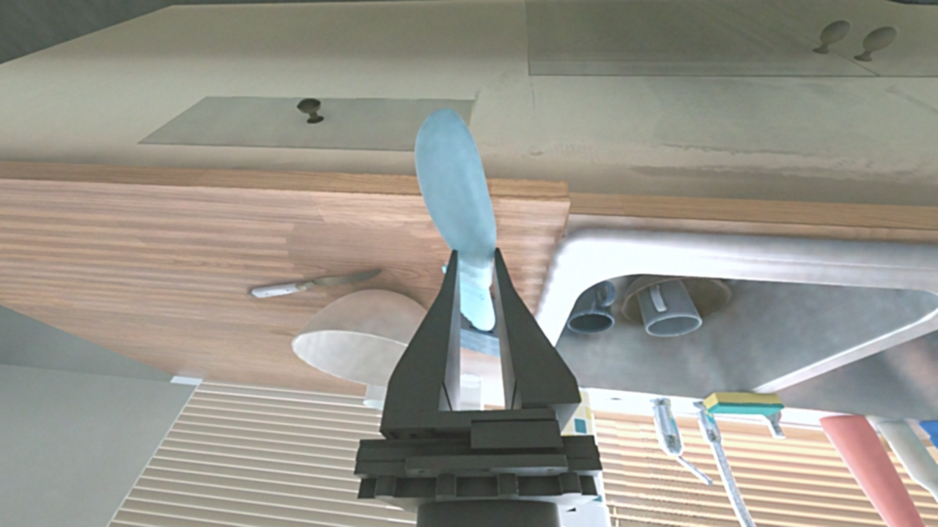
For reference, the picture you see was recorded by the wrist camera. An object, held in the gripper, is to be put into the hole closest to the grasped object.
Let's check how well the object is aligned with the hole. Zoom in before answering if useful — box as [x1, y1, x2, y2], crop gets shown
[430, 270, 540, 380]
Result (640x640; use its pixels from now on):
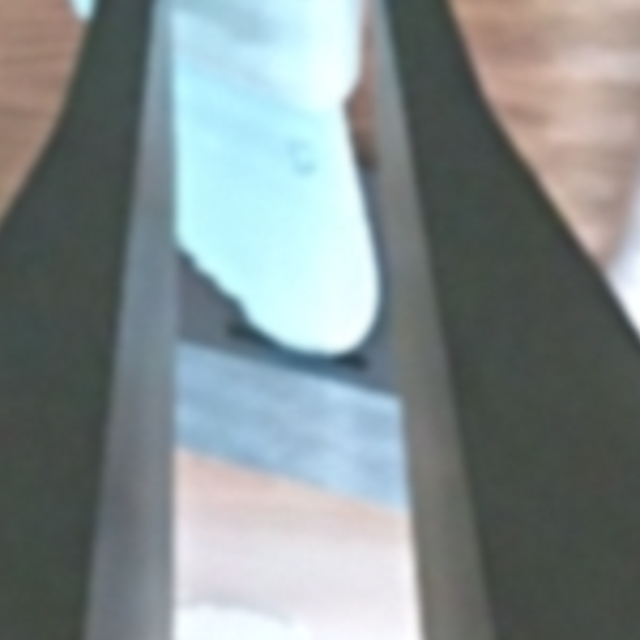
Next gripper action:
Swing the object's tail end 15° away from the camera, pivoting on its leading end. Twist it 4° counterclockwise, as seen from its tail end. Then slide it straight in.
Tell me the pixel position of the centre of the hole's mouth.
(295, 346)
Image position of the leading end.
(295, 343)
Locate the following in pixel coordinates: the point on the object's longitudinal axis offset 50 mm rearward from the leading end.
(286, 281)
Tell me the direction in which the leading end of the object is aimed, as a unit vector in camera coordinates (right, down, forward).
[0.07, 0.41, 0.91]
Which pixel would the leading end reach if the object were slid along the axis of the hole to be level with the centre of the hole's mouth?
(296, 346)
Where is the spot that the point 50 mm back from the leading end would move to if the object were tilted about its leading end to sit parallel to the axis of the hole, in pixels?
(275, 214)
